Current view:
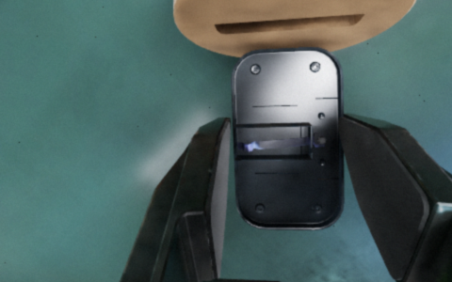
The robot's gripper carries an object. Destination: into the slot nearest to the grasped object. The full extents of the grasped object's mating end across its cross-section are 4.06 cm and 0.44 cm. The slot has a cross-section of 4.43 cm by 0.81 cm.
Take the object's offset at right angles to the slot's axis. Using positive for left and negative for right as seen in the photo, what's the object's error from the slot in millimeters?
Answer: +0.8 mm

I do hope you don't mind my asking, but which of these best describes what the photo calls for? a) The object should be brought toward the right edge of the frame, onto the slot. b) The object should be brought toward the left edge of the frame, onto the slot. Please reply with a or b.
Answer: a

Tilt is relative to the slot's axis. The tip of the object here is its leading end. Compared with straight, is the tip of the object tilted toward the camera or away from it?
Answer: The tip is tilted 16° toward the camera.

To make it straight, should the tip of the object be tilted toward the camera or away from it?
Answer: The tip should be tilted 16° away from the camera.

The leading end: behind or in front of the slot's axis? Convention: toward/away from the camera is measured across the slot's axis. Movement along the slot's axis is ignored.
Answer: behind

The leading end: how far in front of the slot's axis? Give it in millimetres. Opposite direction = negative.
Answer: -16.1

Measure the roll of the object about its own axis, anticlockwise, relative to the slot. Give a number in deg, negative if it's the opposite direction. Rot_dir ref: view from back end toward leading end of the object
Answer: -3

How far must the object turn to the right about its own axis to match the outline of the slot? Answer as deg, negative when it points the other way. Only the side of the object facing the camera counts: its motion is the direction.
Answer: -3

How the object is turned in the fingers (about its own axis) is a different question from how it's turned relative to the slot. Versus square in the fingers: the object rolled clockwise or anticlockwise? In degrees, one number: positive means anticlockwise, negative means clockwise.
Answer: 0

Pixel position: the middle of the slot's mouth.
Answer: (285, 25)

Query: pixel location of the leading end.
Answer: (284, 48)

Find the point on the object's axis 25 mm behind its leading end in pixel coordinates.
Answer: (286, 115)

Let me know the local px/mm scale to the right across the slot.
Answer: 3.3

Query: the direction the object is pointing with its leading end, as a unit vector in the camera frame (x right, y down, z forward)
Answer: [-0.04, -1.00, -0.08]

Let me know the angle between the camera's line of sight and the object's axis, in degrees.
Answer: 86

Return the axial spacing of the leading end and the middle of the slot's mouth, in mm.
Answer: 1.8

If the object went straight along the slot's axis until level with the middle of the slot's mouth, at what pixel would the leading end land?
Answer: (284, 43)

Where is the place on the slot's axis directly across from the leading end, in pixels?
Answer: (286, 30)

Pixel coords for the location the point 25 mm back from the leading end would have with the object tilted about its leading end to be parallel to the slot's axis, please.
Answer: (287, 115)

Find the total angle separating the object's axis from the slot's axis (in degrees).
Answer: 16
